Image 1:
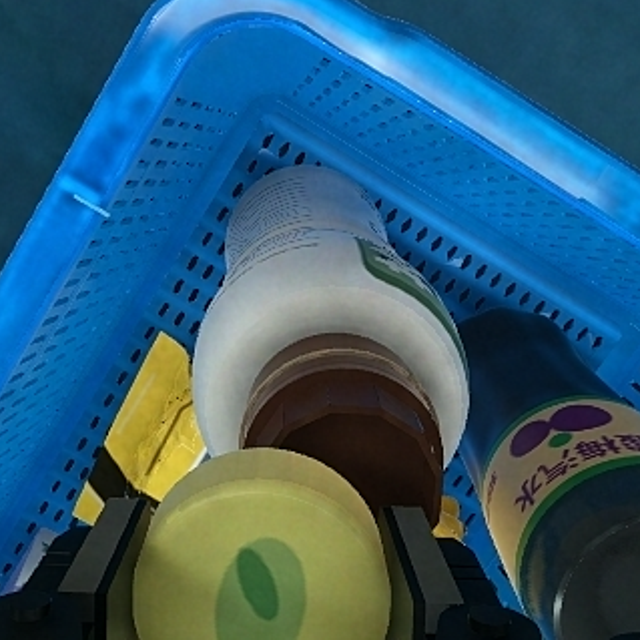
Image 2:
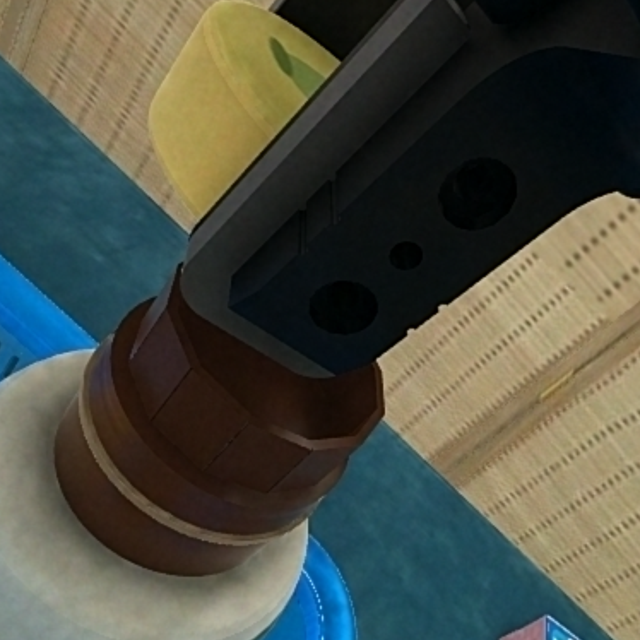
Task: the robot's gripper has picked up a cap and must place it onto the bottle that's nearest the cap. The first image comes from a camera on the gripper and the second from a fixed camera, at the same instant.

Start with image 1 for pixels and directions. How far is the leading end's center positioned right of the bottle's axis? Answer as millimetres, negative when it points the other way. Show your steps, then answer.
Leading end at x=263, y=557, bottle at x=348, y=493
Gap along the axis ≈ 9.4 mm
Pushed straight on, it lands at x=264, y=528
Its miss has a component of 86.8 px left
Scale that way ≈ 5.64 px/mm
Offset = 86.8 / 5.64 = 15.4 mm
Answer: -15.4
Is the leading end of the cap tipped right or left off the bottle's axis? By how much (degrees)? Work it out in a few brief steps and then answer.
Leading end at x=263, y=557
10 mm back along its center line: x=261, y=588
If it were straight, that would be at x=262, y=592
The difference has a component of 1.0 px left
At about 6.36 px/mm, that's 1.0 / 6.36 = 0.2 mm
Its rear end leans asin(0.2 / 10) = 1° that way, so its leading end points right
Answer: 1 degree right
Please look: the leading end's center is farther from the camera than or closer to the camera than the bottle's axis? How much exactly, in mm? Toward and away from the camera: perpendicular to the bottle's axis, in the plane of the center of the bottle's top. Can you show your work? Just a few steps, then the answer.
Image 1: leading end at x=263, y=557, bottle at x=348, y=493
Image 2: leading end at x=283, y=207, bottle at x=288, y=344
Let g be the gap along the axis, d the offset away from image 1's camera, and s the offset to the right in image 1
s ≈ -15.4 mm
In image 1 it looks 8.0 mm out along the axis: 0.47 g + 0.88 d + 0.09 s = 8.0
In image 2 it looks 13.7 mm out along the axis: 0.81 g - 0.3 d - 0.5 s = 13.7
Solving: g = 9.5 mm, d = 5.6 mm
Answer: 5.6 mm farther
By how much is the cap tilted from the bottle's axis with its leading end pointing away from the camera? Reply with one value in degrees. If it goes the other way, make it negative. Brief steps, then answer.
If it were straight, the cap would be seen about 31° from end-on
It's seen about 28° from end-on
Its rear end leans 31 - 28 = 3° closer to the camera, so its leading end points farther from the camera
Answer: 3
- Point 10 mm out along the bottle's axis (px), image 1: x=353, y=522
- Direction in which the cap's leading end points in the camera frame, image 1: [0.03, -0.16, 0.99]
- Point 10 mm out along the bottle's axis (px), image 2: x=330, y=296
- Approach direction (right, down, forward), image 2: [-0.63, 0.55, 0.55]
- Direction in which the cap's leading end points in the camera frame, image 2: [-0.67, 0.54, 0.50]
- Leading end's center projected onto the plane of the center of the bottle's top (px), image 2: x=248, y=254
